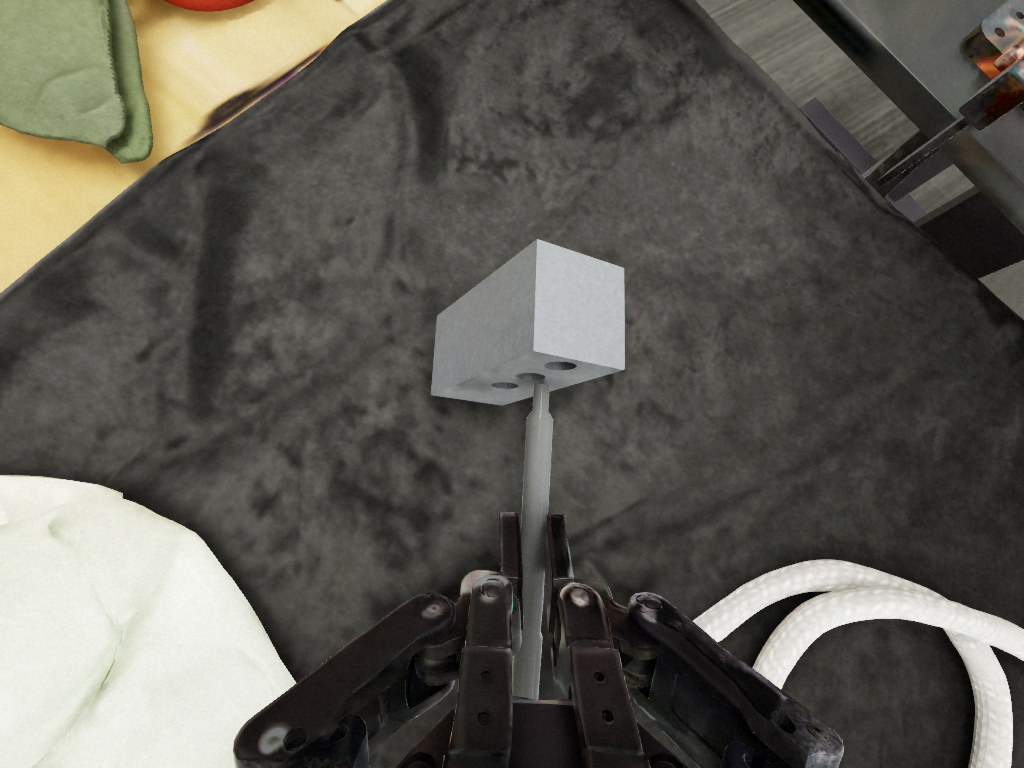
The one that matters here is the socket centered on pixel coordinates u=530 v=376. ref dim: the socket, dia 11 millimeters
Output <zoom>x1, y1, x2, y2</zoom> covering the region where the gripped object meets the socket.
<zoom>460, 350, 590, 480</zoom>
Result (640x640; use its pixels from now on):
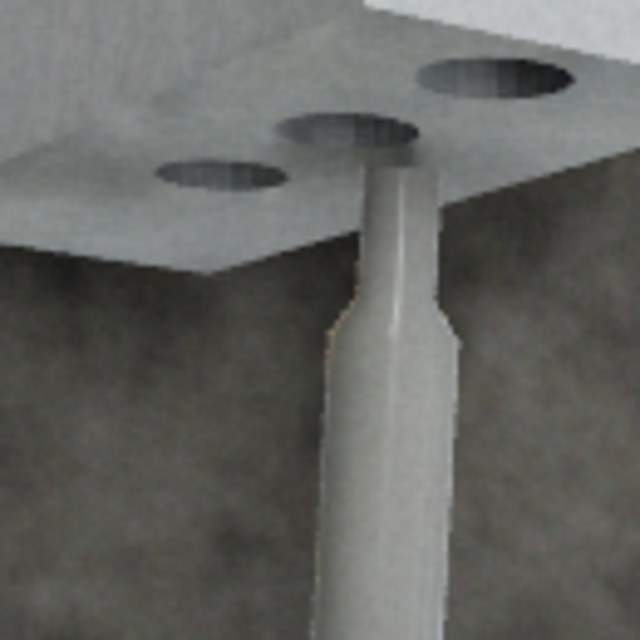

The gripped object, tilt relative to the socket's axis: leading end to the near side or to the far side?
Near side

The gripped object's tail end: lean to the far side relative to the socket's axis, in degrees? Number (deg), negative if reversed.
13

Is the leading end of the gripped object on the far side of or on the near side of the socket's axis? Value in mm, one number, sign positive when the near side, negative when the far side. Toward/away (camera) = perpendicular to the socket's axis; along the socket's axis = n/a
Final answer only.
-5.7

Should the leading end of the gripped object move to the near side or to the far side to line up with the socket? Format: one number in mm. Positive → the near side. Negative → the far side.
5.7

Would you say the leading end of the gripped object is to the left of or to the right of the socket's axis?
Right

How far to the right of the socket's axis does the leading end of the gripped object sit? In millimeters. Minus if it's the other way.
4.4

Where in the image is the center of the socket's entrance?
[345, 131]

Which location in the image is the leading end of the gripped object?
[402, 167]

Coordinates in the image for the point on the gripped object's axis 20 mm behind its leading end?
[388, 427]

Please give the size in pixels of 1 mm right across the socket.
13.4

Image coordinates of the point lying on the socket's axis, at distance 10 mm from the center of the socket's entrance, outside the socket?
[341, 262]

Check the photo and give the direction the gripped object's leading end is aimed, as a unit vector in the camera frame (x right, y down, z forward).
[0.06, -1.00, -0.01]

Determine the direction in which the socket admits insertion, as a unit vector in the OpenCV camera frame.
[0.04, -0.97, 0.23]

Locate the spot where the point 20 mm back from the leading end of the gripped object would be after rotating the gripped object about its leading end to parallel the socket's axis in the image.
[395, 426]

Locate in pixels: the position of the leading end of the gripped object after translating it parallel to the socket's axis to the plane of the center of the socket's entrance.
[403, 150]

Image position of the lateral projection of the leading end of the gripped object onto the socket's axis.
[345, 148]
